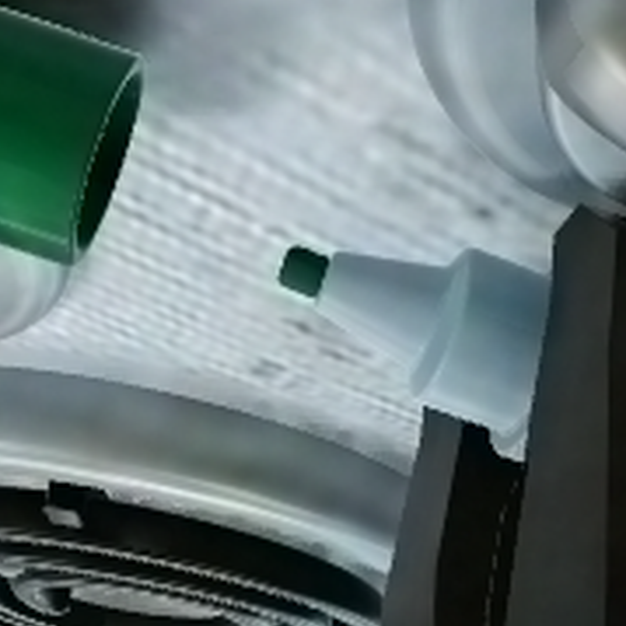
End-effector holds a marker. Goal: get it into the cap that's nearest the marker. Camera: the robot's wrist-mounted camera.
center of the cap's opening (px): (109, 161)
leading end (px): (282, 263)
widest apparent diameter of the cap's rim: 185 px
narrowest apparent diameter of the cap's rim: 28 px
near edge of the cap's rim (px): (95, 154)
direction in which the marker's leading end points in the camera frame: [-0.90, -0.36, -0.25]
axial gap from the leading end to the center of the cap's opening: 15.4 mm
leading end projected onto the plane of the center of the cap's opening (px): (101, 203)
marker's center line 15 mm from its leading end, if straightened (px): (456, 318)
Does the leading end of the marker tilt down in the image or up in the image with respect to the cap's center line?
up
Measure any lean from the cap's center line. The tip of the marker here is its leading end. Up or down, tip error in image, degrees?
Up 3°
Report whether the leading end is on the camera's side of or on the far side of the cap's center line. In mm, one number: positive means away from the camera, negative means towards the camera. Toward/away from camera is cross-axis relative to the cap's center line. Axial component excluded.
3.0
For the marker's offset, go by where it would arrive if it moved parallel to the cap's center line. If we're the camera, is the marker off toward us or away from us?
away from us
